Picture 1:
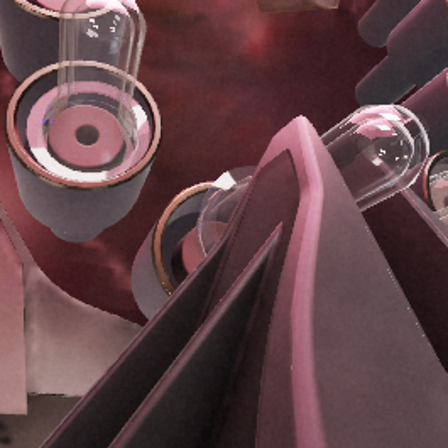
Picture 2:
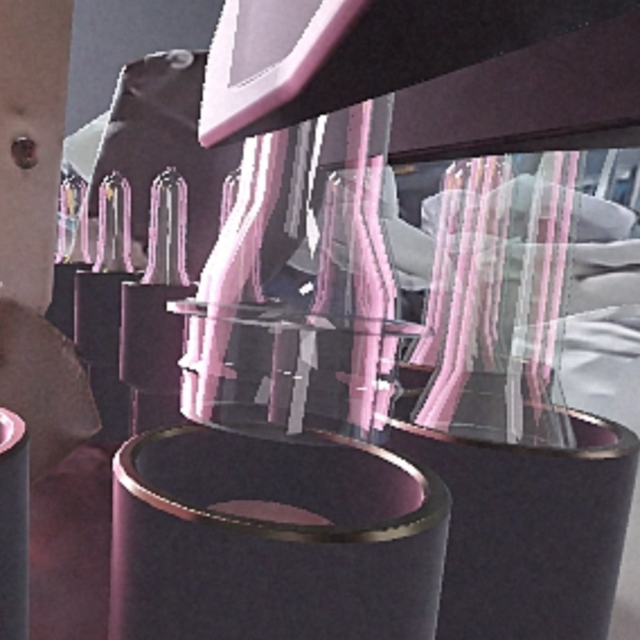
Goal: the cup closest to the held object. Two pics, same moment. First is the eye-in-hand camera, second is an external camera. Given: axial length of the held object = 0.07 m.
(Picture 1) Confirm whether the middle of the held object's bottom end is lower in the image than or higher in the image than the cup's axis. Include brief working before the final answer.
Leading end at [239, 238], cup at [224, 246]
Gap along the axis ≈ 4.4 mm
Pushed straight in, it lands at [234, 241]
Its miss has a component of 5.9 px up in the image
Scale that way ≈ 3.55 px/mm
Offset = 5.9 / 3.55 = 1.7 mm
Final answer: Higher
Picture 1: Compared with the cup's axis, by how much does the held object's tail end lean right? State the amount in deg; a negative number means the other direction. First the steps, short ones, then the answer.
Leading end at [239, 238]
50 mm back along its center line: [345, 170]
If it were straight, that would be at [325, 172]
The difference has a component of 21.5 px right
At about 4.79 px/mm, that's 21.5 / 4.79 = 4.5 mm
Its tail end leans asin(4.5 / 50) = 5° that way, so its leading end points left
Final answer: +5
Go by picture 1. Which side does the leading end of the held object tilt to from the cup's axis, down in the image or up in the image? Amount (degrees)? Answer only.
Down, 1°
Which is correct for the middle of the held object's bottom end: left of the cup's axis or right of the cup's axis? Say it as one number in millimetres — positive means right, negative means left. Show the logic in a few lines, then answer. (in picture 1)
Leading end at [239, 238], cup at [224, 246]
Gap along the axis ≈ 4.4 mm
Pushed straight in, it lands at [234, 241]
Its miss has a component of 9.1 px right
Scale that way ≈ 3.48 px/mm
Offset = 9.1 / 3.48 = 2.6 mm
Final answer: +2.6
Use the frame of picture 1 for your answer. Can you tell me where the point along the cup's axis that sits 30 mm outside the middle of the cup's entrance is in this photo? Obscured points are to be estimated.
[263, 216]
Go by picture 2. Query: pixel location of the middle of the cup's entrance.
[273, 462]
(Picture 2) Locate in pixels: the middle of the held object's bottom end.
[280, 421]
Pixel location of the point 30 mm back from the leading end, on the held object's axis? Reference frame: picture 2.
[309, 178]
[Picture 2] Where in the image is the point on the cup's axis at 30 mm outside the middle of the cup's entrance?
[292, 211]
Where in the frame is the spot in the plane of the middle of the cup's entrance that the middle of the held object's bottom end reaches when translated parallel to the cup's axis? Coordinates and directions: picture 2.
[278, 454]
